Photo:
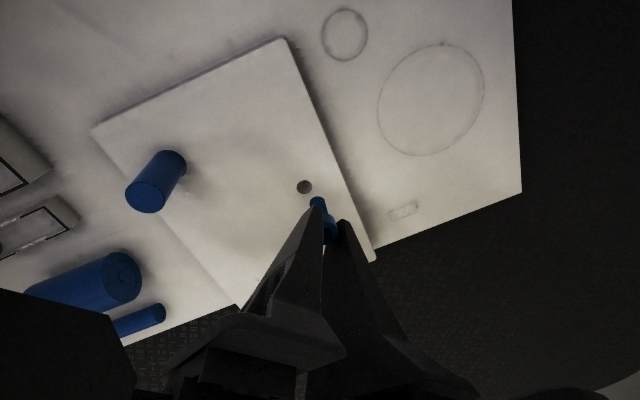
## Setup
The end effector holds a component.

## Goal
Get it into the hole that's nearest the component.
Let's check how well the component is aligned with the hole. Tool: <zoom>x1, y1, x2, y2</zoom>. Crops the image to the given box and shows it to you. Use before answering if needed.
<zoom>270, 130, 370, 230</zoom>
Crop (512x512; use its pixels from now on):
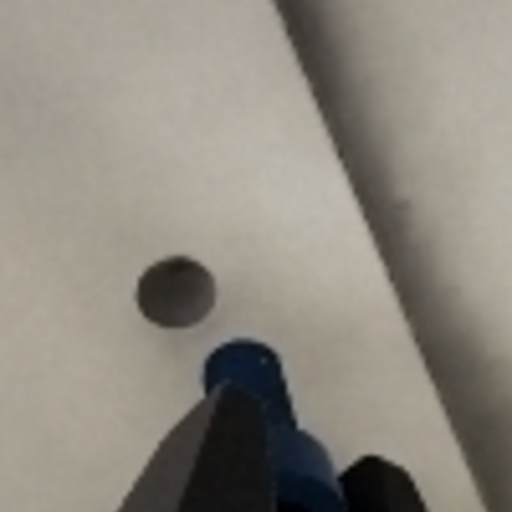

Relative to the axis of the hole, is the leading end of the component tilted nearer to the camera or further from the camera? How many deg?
Hard to tell from this view: somewhere between 25.0 deg nearer and 9.0 deg further. A closer look or another angle would help.

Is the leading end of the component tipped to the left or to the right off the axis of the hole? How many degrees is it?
Hard to tell from this view: somewhere between 15.0 deg left and 20.0 deg right. I'd look again from closer, or from another side.

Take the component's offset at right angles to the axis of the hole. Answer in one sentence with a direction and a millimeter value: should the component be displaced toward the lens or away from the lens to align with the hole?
It should be displaced 1.7 mm away from the lens.

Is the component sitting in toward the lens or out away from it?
in

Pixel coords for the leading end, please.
[241, 371]

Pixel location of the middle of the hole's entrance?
[176, 294]

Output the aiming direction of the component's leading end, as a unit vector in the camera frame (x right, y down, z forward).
[-0.12, -0.49, 0.86]

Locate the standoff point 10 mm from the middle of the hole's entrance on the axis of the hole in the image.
[183, 338]

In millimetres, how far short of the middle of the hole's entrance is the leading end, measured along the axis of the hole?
21.4 mm

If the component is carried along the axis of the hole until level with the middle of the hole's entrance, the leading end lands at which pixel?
[220, 272]

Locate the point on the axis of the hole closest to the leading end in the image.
[192, 394]
